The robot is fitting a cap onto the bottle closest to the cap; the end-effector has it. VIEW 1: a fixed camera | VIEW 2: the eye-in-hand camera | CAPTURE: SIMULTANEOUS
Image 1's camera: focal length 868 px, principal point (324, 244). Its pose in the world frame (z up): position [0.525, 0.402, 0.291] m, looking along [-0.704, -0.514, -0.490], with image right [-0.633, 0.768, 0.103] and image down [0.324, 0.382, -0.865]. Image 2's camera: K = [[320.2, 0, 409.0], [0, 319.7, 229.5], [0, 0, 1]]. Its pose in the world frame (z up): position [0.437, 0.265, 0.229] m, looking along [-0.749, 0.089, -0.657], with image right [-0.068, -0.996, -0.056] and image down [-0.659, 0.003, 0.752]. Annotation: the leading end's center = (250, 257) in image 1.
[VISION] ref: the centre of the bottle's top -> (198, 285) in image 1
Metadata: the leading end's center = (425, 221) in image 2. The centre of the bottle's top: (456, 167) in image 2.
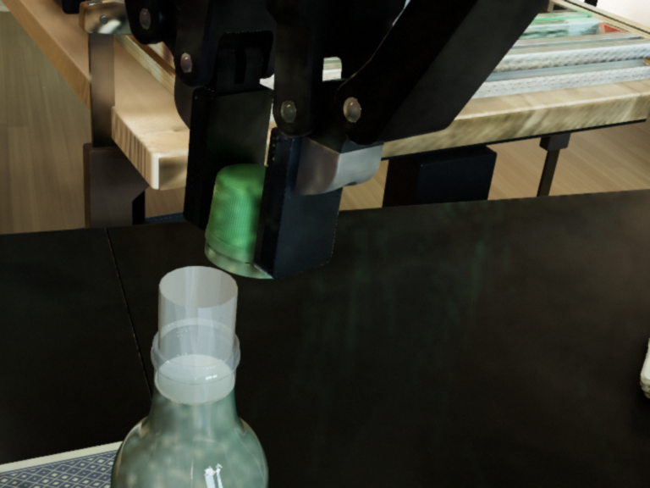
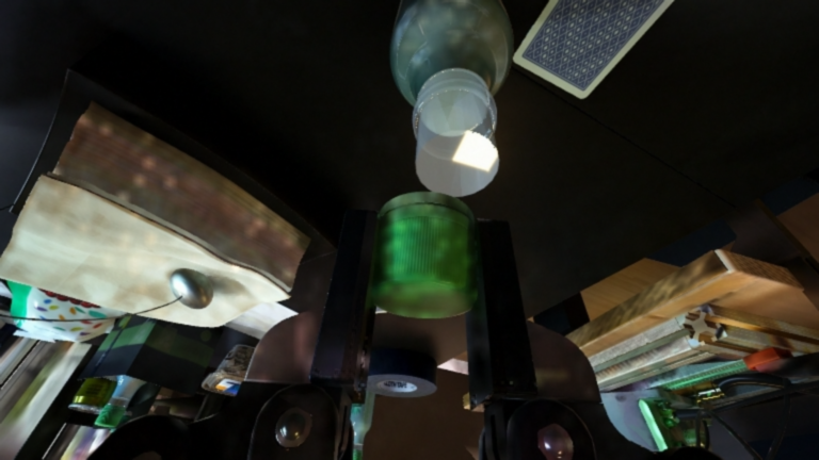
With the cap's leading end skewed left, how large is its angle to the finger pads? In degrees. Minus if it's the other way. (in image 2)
0
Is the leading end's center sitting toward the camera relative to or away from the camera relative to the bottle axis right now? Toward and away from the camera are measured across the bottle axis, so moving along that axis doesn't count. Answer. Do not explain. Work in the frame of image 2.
away
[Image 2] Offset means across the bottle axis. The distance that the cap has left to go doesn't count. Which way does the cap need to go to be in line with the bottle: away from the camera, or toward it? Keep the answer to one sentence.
It needs to go toward the camera.
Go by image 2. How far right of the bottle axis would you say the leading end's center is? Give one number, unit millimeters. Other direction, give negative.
-8.1
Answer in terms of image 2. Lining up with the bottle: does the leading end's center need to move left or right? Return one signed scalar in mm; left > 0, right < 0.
-8.1
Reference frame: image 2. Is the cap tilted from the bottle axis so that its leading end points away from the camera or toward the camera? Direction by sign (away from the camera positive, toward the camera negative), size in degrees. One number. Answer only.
-8
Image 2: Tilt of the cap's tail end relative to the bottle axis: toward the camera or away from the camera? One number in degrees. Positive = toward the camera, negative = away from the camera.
-8
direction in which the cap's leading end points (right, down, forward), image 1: [-0.20, 0.90, 0.39]
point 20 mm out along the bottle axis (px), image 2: (460, 225)
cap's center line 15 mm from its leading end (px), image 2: (423, 272)
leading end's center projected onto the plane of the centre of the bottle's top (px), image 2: (426, 199)
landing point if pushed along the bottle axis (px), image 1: (248, 283)
